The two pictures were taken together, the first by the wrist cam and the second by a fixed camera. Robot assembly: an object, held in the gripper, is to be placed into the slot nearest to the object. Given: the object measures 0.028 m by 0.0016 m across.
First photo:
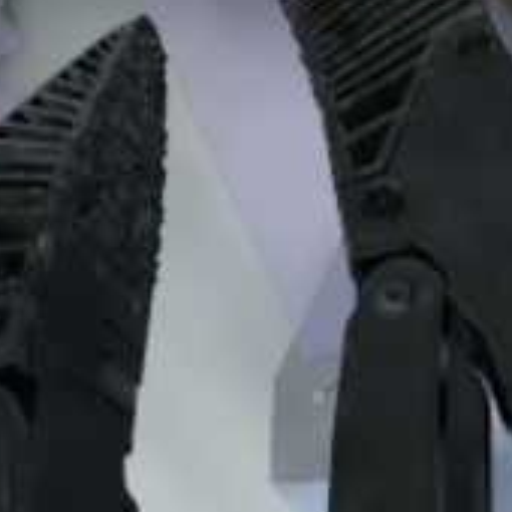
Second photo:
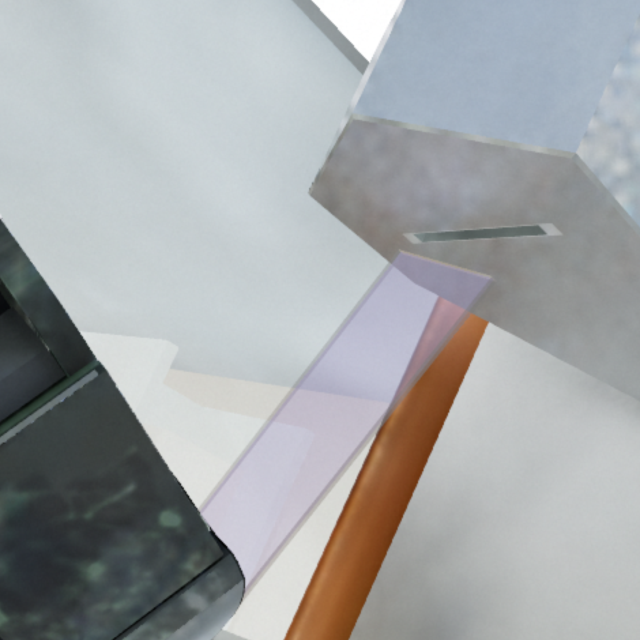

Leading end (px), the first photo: (362, 343)
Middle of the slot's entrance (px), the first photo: (371, 364)
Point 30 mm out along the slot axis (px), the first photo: (302, 274)
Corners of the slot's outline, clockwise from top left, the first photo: (322, 389), (420, 330), (422, 337), (322, 397)
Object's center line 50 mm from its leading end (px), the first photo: (288, 170)
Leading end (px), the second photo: (444, 264)
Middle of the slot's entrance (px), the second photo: (475, 234)
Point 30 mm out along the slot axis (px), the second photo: (408, 379)
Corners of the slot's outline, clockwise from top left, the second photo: (412, 233), (538, 225), (548, 234), (422, 242)
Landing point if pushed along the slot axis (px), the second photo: (460, 228)
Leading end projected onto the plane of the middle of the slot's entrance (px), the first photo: (379, 365)
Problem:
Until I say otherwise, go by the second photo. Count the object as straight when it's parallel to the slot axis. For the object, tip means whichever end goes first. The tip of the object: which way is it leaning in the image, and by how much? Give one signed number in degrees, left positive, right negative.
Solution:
-13.5°
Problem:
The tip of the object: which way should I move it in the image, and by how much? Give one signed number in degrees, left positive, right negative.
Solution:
13.5°
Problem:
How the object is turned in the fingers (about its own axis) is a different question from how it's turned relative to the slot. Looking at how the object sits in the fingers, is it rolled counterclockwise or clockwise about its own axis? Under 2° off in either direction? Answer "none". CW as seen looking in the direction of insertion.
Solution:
Counterclockwise
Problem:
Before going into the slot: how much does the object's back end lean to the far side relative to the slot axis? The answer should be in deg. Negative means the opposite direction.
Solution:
6.8
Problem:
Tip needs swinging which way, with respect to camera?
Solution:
Away from the camera.
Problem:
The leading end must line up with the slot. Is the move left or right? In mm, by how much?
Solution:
Right, 2.9 mm
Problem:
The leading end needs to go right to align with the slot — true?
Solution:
Yes
